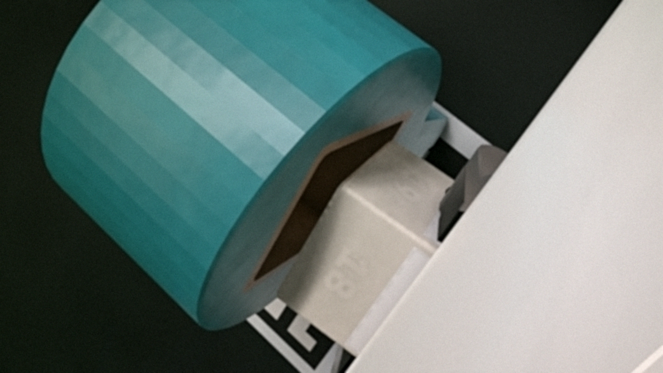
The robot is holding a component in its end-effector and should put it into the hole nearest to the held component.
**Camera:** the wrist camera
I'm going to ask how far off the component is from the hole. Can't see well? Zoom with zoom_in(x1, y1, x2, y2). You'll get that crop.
zoom_in(170, 60, 480, 370)
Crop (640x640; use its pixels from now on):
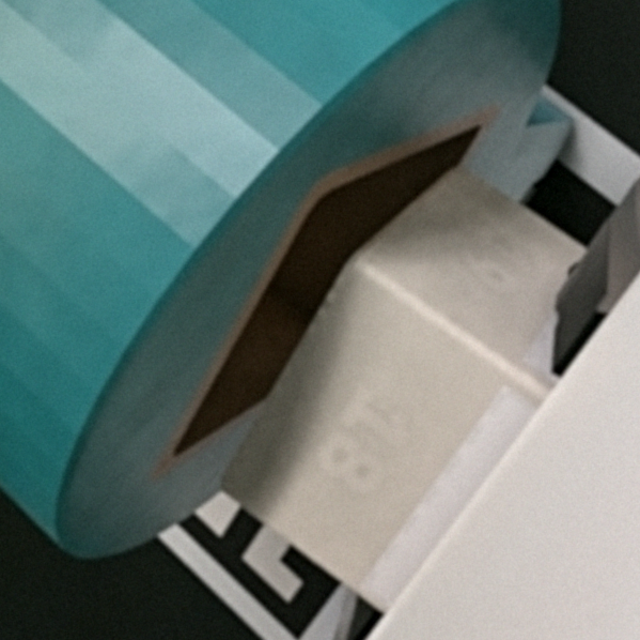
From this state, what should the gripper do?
Tilt the component's tail end 5° down in the image and 6° closer to the camera, pivoting on its leading end. Move the component 2.0 mm up in the image and 2.8 mm farther from the camera. Then guide it straight in.
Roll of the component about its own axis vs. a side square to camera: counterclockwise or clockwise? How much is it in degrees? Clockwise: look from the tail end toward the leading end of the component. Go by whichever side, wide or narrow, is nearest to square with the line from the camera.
32° counterclockwise
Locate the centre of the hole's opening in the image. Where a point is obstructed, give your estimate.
[333, 285]
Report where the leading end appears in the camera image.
[341, 317]
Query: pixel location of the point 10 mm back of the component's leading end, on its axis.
[422, 375]
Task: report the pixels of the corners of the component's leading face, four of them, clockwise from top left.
[350, 255], [459, 159], [334, 362], [212, 489]
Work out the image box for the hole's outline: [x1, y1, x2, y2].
[166, 120, 487, 463]
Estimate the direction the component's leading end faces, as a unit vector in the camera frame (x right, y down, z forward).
[-0.81, -0.57, 0.15]
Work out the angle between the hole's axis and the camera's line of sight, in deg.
76
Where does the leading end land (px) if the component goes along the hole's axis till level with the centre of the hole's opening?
[315, 295]
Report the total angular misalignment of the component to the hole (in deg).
8
